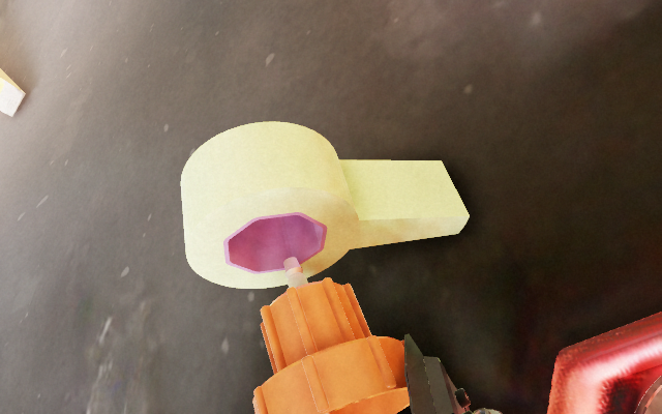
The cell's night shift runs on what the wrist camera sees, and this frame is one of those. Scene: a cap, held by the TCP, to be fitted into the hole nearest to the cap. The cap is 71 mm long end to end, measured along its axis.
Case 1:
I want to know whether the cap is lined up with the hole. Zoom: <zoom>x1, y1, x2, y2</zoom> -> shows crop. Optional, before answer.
<zoom>120, 64, 470, 414</zoom>
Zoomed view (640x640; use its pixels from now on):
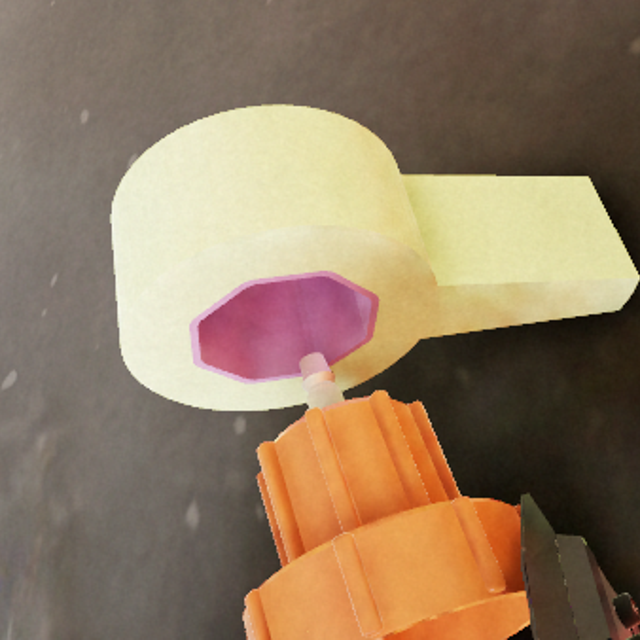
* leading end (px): [311, 359]
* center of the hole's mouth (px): [286, 331]
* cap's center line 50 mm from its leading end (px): [380, 556]
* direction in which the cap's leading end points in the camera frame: [-0.34, -0.77, 0.54]
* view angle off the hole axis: 57.2°
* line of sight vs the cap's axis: 61.4°
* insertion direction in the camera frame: [-0.24, -0.78, 0.58]
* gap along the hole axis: 5 mm
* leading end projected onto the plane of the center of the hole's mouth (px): [307, 343]

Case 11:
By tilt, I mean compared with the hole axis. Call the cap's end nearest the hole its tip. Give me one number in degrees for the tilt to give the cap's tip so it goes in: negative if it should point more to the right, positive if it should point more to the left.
-6.0°

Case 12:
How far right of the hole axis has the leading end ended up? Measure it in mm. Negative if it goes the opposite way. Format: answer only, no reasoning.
4

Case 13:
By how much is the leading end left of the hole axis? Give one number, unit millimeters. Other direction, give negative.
-4

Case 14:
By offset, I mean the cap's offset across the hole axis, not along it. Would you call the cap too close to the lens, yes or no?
No

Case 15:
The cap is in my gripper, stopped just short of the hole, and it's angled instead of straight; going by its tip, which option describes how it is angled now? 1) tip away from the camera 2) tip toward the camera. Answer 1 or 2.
2

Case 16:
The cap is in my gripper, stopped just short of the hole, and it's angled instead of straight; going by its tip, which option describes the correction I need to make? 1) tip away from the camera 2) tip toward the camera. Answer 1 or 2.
1
